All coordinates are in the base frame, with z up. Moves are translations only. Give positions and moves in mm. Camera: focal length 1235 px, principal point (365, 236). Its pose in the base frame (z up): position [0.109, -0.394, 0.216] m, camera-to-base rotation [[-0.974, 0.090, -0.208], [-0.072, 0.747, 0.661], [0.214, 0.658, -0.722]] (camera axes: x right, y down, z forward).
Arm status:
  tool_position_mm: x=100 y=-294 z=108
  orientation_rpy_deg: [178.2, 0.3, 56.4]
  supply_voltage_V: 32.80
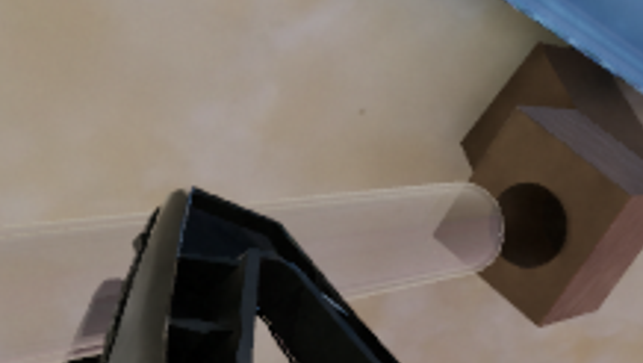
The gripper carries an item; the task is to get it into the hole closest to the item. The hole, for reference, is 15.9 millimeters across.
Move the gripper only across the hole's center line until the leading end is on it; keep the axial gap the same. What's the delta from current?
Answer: x=1 y=1 z=0
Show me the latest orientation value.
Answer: [178.2, 0.3, 56.4]
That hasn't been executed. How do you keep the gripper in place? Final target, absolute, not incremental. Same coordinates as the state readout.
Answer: x=100 y=-294 z=108
